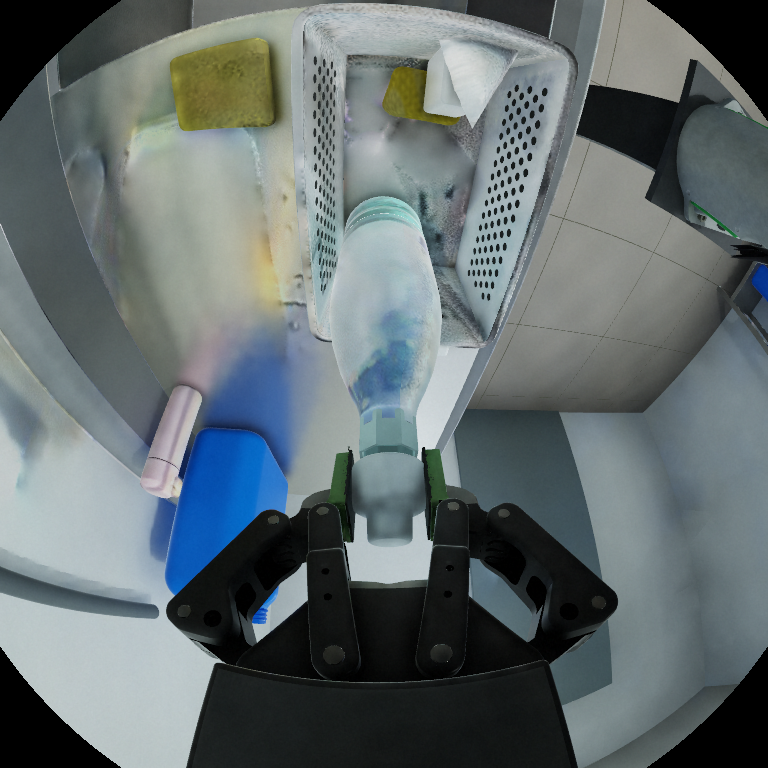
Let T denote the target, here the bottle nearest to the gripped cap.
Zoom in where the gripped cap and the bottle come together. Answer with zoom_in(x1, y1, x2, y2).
zoom_in(310, 430, 450, 570)
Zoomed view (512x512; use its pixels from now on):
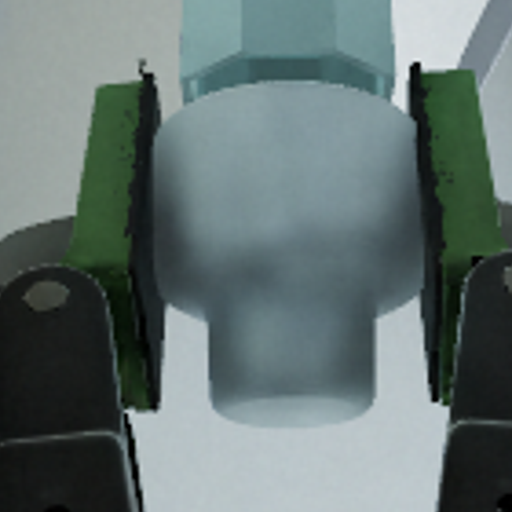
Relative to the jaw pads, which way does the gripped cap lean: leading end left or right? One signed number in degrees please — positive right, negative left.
0
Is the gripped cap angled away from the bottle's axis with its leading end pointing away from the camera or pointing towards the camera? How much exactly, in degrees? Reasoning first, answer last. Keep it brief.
Leading end at (287, 142)
30 mm back along its center line: (291, 365)
If it were straight, that would be at (291, 369)
The difference has a component of 3.3 px towards the camera
At about 1.78 px/mm, that's 3.3 / 1.78 = 1.9 mm
Its back end leans asin(1.9 / 30) = 4° that way, so its leading end points away from the camera
Final answer: away, 4°
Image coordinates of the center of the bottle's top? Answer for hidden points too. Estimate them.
(287, 98)
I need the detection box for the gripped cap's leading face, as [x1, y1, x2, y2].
[153, 75, 421, 197]
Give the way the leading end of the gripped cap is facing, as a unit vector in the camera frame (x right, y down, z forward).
[-0.01, -0.74, 0.67]
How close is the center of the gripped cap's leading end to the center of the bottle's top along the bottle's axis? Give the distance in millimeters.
5.4 mm
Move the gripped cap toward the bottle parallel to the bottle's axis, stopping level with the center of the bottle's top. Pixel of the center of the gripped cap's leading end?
(286, 105)
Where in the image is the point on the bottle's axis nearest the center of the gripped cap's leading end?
(288, 136)
